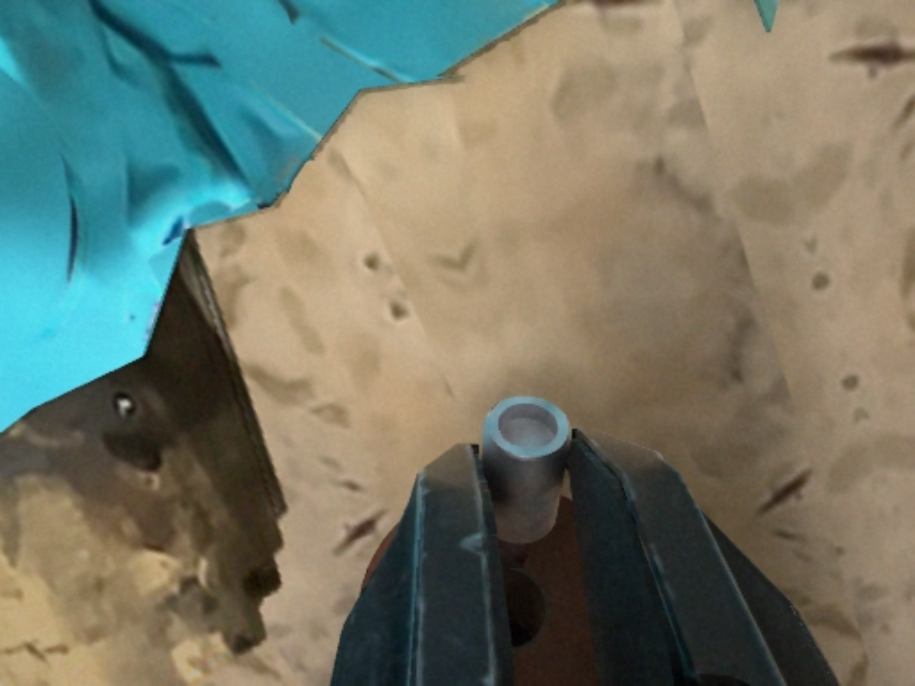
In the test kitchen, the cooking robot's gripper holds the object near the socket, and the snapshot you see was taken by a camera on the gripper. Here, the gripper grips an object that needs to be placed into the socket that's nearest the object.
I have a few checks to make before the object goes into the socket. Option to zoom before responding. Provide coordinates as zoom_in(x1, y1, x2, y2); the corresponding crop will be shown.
zoom_in(340, 326, 700, 686)
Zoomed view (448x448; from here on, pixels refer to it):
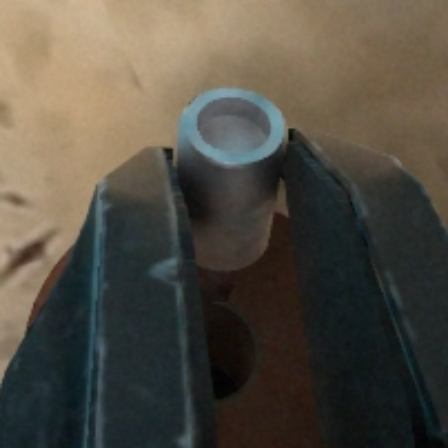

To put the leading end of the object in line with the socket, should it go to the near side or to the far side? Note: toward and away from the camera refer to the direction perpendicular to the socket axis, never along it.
Near side

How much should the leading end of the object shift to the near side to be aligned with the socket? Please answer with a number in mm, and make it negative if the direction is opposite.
4.1

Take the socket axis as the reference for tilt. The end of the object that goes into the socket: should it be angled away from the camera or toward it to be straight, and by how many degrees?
Away from the camera, 5°

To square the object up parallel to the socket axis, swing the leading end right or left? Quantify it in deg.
1° right

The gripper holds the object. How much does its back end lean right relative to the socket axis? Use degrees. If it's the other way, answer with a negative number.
1
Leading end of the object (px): [211, 299]
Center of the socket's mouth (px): [205, 349]
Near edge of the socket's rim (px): [199, 400]
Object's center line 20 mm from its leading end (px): [223, 209]
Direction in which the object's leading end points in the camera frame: [-0.02, 0.74, 0.67]
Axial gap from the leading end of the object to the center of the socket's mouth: 6.3 mm
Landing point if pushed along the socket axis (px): [209, 320]
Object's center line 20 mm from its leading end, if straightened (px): [220, 220]
